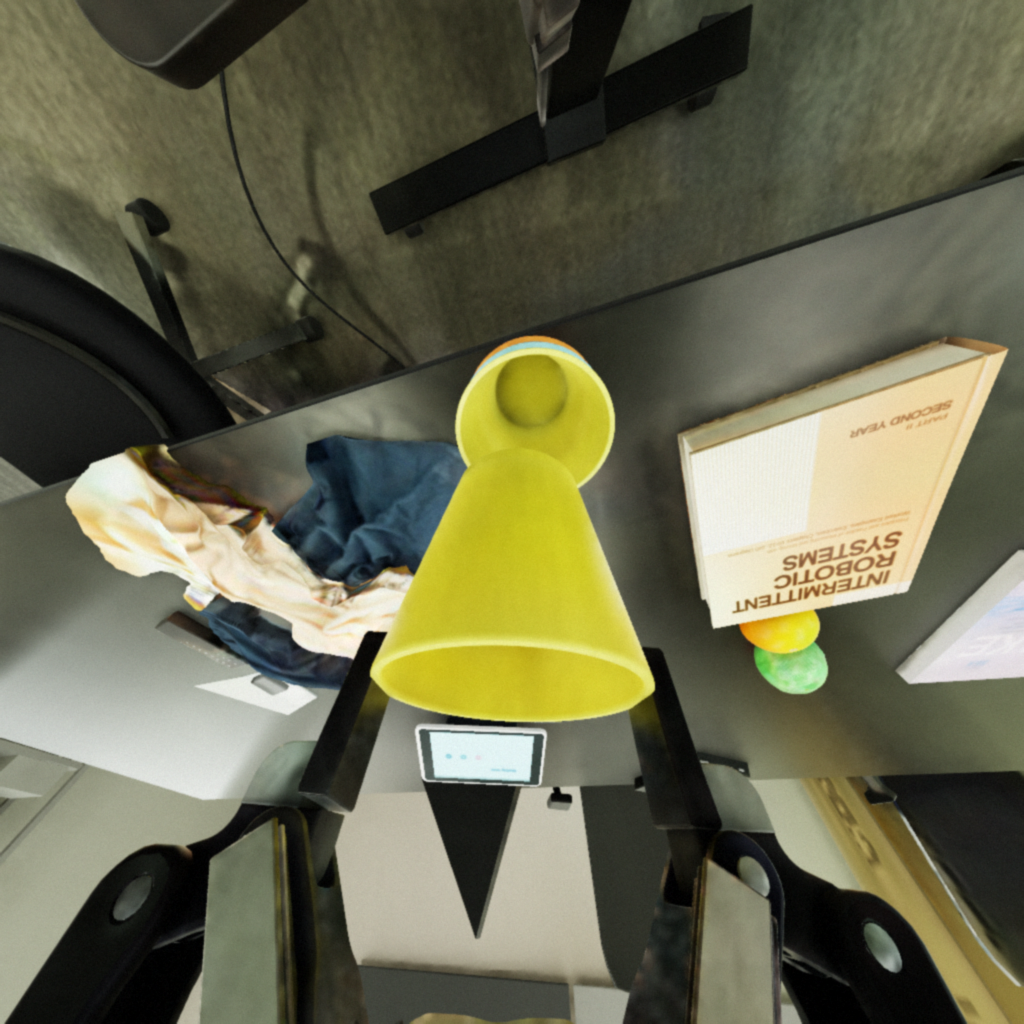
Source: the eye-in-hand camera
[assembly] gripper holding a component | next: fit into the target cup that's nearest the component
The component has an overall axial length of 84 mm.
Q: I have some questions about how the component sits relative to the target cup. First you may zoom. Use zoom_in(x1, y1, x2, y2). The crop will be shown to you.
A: zoom_in(370, 240, 880, 750)
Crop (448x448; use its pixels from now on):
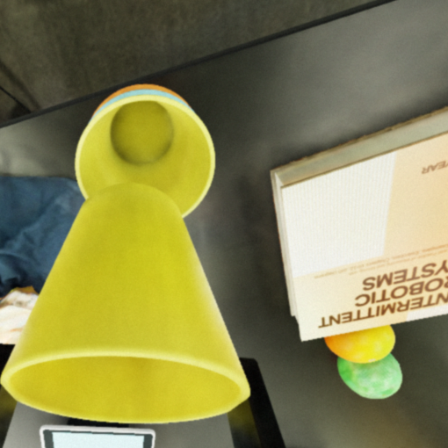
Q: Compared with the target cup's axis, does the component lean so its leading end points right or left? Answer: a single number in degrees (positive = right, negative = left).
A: 1
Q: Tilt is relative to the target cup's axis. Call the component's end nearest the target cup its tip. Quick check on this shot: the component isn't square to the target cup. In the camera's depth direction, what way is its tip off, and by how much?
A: Toward the camera, 10°
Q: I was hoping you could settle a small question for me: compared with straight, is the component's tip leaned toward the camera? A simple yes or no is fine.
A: Yes
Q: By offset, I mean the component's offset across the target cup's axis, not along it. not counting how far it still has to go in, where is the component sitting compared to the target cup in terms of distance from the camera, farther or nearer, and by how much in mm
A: farther, 19.9 mm
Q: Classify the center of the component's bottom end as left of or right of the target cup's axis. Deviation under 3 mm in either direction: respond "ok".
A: left
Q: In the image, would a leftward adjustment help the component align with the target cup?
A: No
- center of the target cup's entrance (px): [144, 172]
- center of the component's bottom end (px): [129, 224]
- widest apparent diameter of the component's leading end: 103 px
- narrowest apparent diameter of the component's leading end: 76 px
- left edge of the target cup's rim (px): [79, 173]
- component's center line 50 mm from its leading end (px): [126, 306]
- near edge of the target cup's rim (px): [144, 100]
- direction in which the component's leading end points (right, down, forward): [0.04, -0.72, 0.69]
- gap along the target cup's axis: 22.9 mm
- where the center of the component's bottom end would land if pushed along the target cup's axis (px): [130, 203]
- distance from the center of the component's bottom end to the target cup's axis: 21.6 mm
